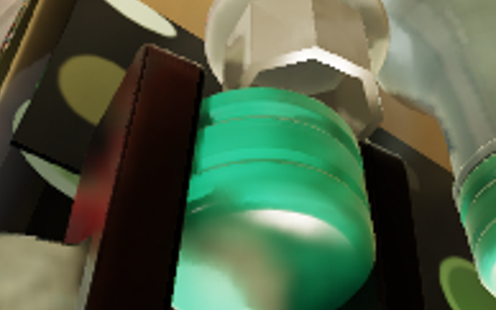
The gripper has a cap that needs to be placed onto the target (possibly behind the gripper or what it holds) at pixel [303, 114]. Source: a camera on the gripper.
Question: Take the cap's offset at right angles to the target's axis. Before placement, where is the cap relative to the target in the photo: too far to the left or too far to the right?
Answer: It's too far to the left.
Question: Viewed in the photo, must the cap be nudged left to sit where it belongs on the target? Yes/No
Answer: No
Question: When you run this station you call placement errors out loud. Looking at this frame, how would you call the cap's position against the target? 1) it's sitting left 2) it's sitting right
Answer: 1
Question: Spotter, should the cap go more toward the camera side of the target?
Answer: Yes
